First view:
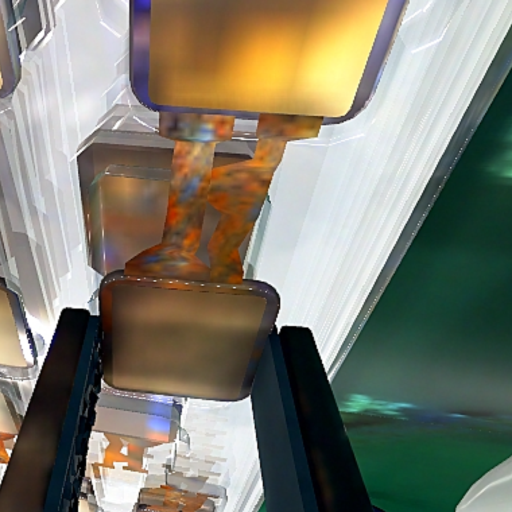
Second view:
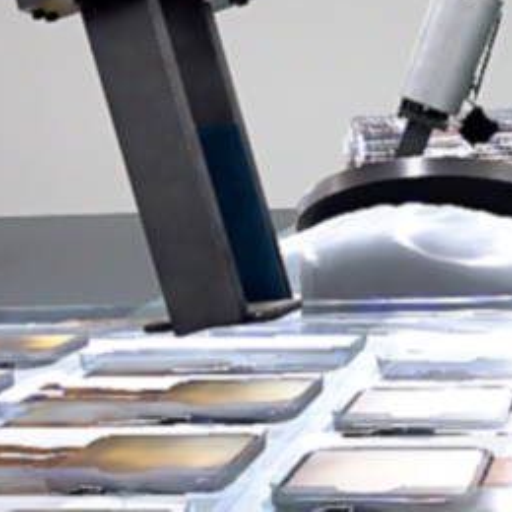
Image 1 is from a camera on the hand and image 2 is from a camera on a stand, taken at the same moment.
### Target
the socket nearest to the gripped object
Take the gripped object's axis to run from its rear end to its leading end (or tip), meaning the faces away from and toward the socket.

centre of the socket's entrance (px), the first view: [166, 317]
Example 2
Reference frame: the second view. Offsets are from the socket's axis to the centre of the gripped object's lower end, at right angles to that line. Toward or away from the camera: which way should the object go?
Toward the camera
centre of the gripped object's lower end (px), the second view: [225, 320]
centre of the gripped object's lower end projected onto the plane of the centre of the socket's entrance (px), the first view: [183, 318]
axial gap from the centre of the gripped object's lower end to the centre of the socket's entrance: 5.0 mm
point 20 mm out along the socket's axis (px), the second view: [219, 268]
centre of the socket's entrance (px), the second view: [223, 341]
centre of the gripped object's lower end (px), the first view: [181, 337]
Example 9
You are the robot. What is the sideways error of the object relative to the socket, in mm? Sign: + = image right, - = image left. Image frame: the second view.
+0.7 mm
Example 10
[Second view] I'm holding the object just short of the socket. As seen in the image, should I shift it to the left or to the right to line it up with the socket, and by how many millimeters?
To the left, 0.7 mm
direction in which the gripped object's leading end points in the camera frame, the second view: [0.12, 0.99, -0.03]
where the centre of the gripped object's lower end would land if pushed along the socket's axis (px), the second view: [226, 338]
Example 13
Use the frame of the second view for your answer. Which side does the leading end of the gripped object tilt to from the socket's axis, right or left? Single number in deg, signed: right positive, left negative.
4
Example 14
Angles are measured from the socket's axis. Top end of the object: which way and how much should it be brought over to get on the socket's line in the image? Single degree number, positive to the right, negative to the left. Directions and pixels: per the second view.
4°
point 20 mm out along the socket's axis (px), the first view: [155, 399]
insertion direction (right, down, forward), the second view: [0.05, 1.00, 0.04]
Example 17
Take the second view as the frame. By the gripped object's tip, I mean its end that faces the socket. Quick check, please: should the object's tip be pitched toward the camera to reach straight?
No
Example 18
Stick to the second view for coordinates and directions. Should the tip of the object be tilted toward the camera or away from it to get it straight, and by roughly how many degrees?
Away from the camera, 5°
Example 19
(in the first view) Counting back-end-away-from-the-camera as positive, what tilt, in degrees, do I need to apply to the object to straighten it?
5 degrees
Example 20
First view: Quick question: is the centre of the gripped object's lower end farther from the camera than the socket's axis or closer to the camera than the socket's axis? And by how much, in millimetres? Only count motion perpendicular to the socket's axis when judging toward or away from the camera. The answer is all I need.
closer, 0.4 mm
